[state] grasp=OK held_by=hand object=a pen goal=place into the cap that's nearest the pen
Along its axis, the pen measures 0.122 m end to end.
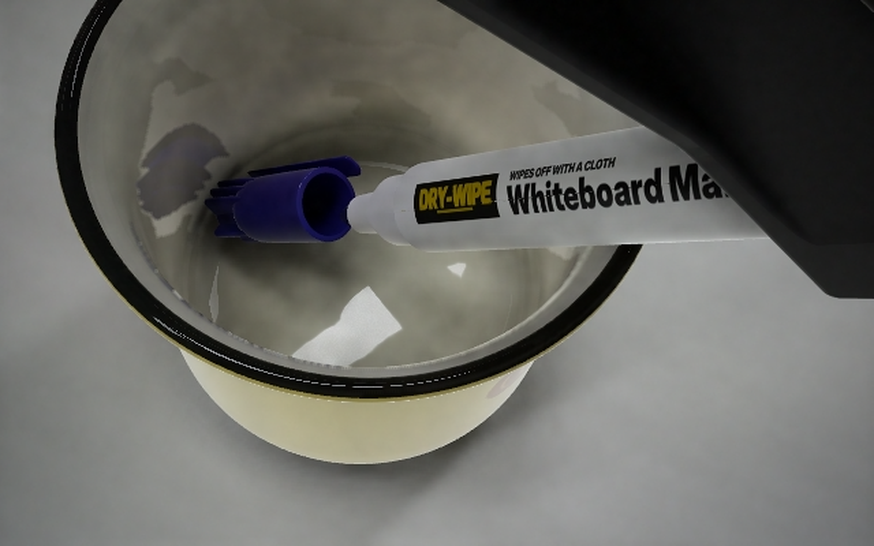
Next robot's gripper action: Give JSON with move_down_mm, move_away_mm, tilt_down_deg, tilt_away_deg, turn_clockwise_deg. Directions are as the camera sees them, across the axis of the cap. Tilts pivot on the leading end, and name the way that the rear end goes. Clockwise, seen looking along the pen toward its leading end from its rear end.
{"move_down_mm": -2.6, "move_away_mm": 5.5, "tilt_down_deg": 1, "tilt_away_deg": 7, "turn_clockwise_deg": 0}
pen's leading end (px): (342, 216)
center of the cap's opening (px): (328, 204)
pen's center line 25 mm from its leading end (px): (418, 208)
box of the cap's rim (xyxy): [302, 172, 353, 236]
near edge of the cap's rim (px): (302, 206)
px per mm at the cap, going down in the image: 4.8
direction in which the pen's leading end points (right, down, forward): [-0.61, 0.00, 0.80]
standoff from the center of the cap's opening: 11.5 mm
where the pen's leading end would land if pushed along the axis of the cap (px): (307, 218)
